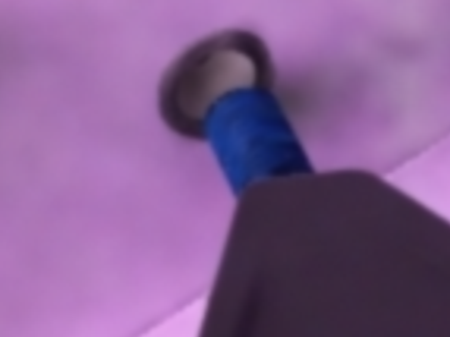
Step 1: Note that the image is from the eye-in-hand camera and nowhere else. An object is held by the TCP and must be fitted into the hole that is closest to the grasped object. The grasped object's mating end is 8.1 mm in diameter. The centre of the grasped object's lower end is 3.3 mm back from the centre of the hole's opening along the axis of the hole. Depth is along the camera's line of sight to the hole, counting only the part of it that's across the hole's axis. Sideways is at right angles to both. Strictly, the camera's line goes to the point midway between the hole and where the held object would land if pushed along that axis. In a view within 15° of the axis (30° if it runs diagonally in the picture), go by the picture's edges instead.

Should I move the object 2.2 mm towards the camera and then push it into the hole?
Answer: No. Swing the object's back end 6° right, pivoting on its leading end. Then make that move, and slide it straight in.
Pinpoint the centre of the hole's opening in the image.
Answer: (217, 87)
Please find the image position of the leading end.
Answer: (241, 116)
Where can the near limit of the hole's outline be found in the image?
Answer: (197, 60)
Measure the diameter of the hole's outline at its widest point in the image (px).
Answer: 86
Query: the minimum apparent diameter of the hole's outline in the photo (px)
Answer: 65
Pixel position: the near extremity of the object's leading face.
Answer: (222, 91)
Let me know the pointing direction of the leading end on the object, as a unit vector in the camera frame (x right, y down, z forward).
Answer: [-0.38, -0.53, 0.75]
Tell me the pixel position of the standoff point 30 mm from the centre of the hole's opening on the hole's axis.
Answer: (344, 260)
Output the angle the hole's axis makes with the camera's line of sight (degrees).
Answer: 40
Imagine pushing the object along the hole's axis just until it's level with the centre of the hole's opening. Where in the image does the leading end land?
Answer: (228, 99)
